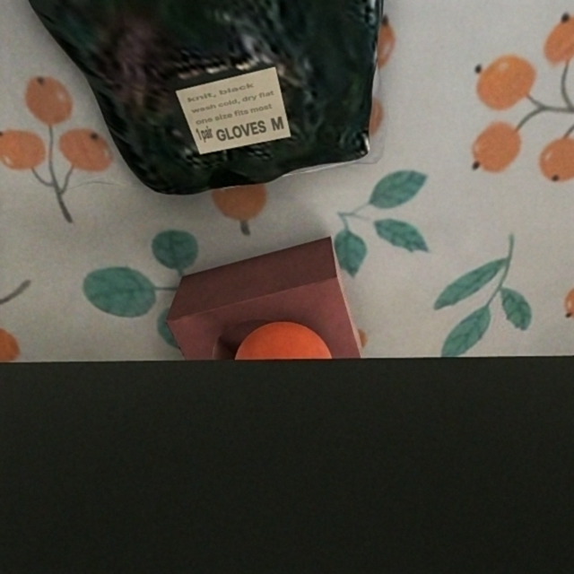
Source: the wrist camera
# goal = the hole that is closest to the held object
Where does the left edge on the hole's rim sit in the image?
[211, 358]
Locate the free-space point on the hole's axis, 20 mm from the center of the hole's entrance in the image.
[259, 390]
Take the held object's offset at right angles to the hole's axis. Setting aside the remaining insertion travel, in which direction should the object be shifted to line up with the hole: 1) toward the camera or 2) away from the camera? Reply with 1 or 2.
2
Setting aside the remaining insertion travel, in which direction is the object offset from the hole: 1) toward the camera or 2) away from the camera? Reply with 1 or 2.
1
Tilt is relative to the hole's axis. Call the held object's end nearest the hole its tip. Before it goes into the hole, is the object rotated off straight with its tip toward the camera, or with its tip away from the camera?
It's rotated with its tip away from the camera.
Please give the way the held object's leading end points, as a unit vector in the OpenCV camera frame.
[0.00, -0.21, 0.98]
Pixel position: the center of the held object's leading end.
[283, 370]
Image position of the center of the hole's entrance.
[261, 360]
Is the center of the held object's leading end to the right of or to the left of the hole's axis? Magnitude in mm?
right, 10 mm
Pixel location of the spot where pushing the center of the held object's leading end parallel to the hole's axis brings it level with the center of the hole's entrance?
[284, 356]
